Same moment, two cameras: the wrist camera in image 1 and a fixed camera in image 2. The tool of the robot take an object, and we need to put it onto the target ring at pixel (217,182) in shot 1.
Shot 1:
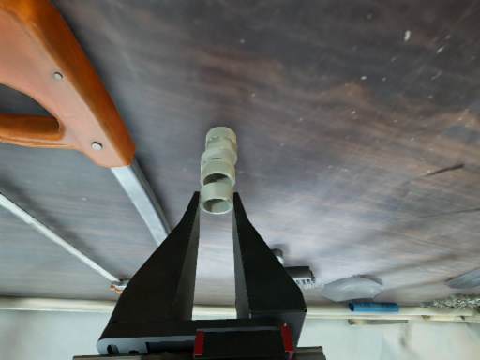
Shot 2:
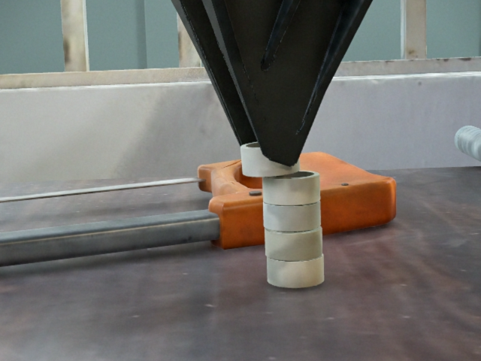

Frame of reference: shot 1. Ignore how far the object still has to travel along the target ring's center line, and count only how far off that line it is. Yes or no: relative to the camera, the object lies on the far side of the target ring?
Yes

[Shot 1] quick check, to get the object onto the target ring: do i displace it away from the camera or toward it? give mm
toward the camera, 7.6 mm

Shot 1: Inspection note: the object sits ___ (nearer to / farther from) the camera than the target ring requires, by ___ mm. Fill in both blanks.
Farther from, 7.6 mm

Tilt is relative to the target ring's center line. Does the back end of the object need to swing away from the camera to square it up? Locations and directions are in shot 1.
No

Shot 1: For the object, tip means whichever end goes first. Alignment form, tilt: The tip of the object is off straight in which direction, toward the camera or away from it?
The tip is off straight by 3° toward the camera.

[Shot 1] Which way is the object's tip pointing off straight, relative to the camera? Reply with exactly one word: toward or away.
toward
